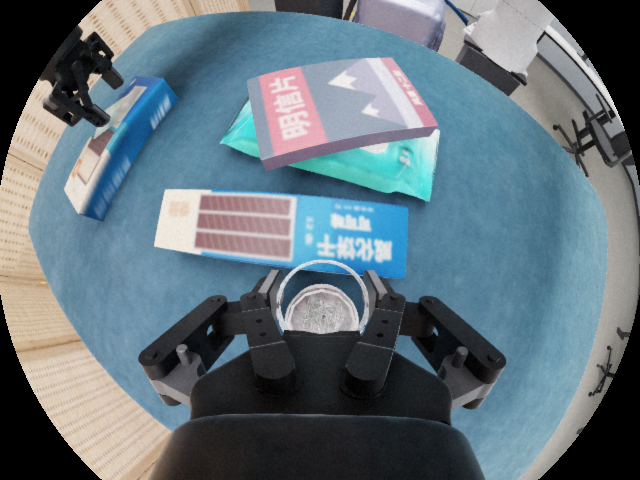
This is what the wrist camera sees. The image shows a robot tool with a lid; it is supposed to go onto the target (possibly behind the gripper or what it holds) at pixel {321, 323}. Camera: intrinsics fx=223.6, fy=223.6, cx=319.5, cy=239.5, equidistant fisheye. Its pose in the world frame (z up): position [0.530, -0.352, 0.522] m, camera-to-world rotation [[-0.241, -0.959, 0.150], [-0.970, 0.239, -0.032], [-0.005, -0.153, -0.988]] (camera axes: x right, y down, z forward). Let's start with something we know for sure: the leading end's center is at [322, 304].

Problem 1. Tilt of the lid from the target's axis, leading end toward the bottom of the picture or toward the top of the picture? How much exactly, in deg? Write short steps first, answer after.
Leading end at [322, 304]
10 mm back along its center line: [322, 306]
If it were straight, that would be at [322, 307]
The difference has a component of 0.6 px toward the top of the picture
At about 1.56 px/mm, that's 0.6 / 1.56 = 0.4 mm
Its rear end leans asin(0.4 / 10) = 2° that way, so its leading end points toward the bottom of the picture
So: 2 degrees down

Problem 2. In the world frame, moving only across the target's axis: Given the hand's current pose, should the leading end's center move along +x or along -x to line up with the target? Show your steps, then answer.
Move right ≈ -0.7 mm, along [-0.24, -0.97, 0.00]
Move toward the bottom of the picture ≈ 16.2 mm, along [-0.97, 0.24, 0.00]
x: -0.7 × -0.24 + 16.2 × -0.97 = -15.5 mm
So: -x

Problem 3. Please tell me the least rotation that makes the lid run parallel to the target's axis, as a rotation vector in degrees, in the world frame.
[0, -2, 0]

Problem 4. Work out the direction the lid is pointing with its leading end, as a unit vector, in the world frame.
[-0.04, 0.00, -1.00]

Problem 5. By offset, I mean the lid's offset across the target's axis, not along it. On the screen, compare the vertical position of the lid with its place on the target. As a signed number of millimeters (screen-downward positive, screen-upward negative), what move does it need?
+16.2 mm
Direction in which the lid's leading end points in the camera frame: [0.01, 0.19, 0.98]

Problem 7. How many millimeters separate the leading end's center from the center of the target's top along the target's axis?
Can't tell exactly when looking along the axis: probably 5 to 23 mm. A side view would settle it.
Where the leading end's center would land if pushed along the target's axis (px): [322, 302]
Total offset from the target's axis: 16.2 mm
